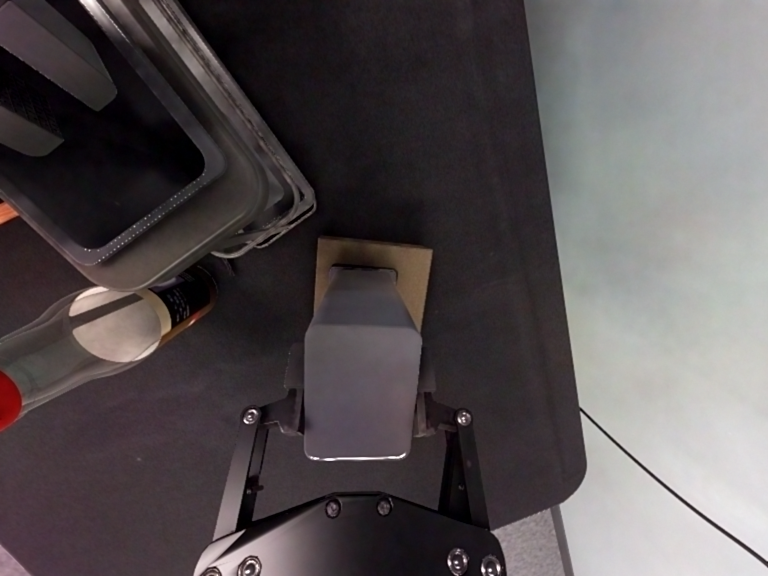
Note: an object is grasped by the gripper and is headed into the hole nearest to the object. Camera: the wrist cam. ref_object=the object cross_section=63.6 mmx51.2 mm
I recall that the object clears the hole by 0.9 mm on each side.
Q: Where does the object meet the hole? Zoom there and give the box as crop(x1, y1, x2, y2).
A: crop(260, 230, 470, 440)
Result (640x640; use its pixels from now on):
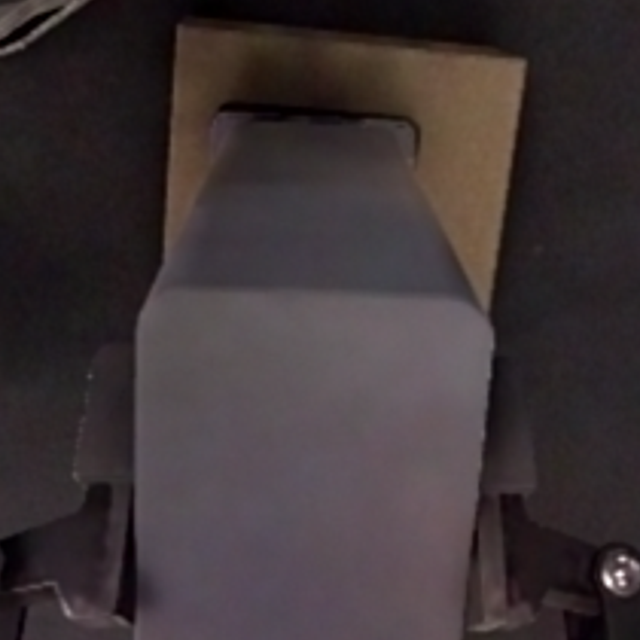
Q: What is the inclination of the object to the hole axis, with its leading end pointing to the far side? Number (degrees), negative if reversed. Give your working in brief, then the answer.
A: If it were straight, the object would be seen about 19° from end-on
It's seen about 17° from end-on
Its tail end leans 19 - 17 = 2° to the near side, so its leading end points to the far side
So: 2
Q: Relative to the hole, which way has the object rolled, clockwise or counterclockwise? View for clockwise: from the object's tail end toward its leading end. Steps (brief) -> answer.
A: Across its leading end, its midline runs from [208, 232] to [406, 241]
Matched to the hole, that would run from [208, 228] to [406, 245]
So it's rolled about 3° counterclockwise
So: Counterclockwise
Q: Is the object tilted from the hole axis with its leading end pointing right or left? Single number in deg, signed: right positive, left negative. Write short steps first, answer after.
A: Leading end at [308, 236]
50 mm back along its center line: [308, 308]
If it were straight, that would be at [324, 313]
The difference has a component of 14.3 px left
At about 4.94 px/mm, that's 14.3 / 4.94 = 2.9 mm
Its tail end leans asin(2.9 / 50) = 3° that way, so its leading end points right
So: 3
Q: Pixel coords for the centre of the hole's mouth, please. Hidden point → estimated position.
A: [309, 231]
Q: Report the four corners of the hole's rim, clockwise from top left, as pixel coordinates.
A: [216, 99], [423, 117], [394, 349], [199, 341]
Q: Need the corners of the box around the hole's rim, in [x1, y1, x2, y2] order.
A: [199, 99, 423, 349]
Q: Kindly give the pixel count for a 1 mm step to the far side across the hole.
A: 3.6
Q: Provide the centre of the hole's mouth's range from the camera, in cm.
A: 23.1 cm
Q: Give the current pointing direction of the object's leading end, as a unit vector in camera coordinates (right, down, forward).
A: [-0.08, -0.22, 0.97]
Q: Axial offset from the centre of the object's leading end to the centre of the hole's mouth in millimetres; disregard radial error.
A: Can't tell exactly at this size: probably 0 to 19 mm. A closer look would settle it.
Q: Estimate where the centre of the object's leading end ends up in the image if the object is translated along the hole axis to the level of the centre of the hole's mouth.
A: [307, 232]
